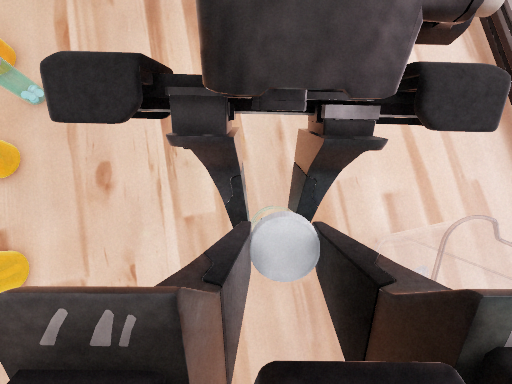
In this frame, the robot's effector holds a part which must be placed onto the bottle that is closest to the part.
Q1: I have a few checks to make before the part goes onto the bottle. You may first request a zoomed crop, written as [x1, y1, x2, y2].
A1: [200, 160, 340, 300]
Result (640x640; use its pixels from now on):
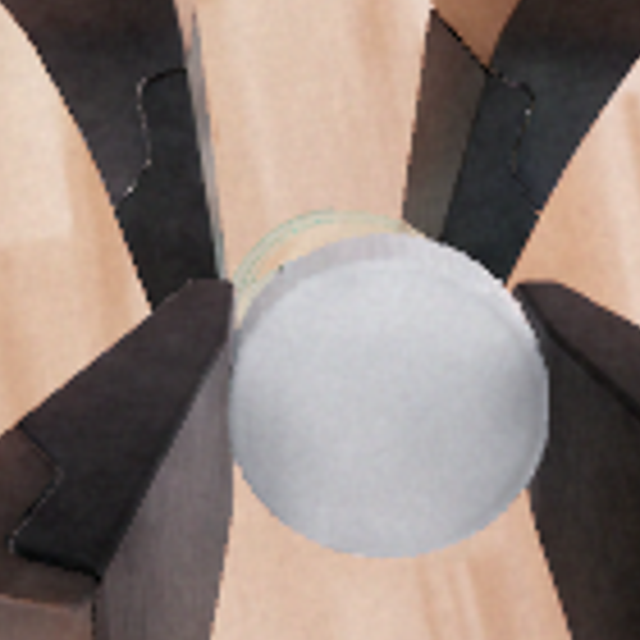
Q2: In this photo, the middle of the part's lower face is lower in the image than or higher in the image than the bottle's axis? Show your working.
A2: Leading end at (381, 380), bottle at (353, 333)
Gap along the axis ≈ 8.7 mm
Pushed straight on, it lands at (367, 377)
Its miss has a component of 43.9 px down in the image
Scale that way ≈ 10.96 px/mm
Offset = 43.9 / 10.96 = 4.0 mm
Answer: Lower
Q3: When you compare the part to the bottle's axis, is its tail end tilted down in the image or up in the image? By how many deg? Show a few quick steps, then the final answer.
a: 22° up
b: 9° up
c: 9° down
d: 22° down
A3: Leading end at (381, 380)
10 mm back along its center line: (391, 433)
If it were straight, that would be at (401, 384)
The difference has a component of 49.9 px down in the image
At about 13.34 px/mm, that's 49.9 / 13.34 = 3.7 mm
Its tail end leans asin(3.7 / 10) = 22° that way, so its leading end points up in the image
Answer: d
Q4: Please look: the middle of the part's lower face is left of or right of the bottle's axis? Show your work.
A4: Leading end at (381, 380), bottle at (353, 333)
Gap along the axis ≈ 8.7 mm
Pushed straight on, it lands at (367, 377)
Its miss has a component of 12.6 px right
Scale that way ≈ 10.74 px/mm
Offset = 12.6 / 10.74 = 1.2 mm
Answer: Right
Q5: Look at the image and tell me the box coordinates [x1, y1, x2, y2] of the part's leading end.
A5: [227, 231, 537, 520]
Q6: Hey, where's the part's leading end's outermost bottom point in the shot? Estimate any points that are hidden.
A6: (379, 520)
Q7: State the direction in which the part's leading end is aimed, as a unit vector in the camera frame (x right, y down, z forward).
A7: [0.03, -0.22, 0.98]
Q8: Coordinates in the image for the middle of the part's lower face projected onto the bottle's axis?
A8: (366, 332)
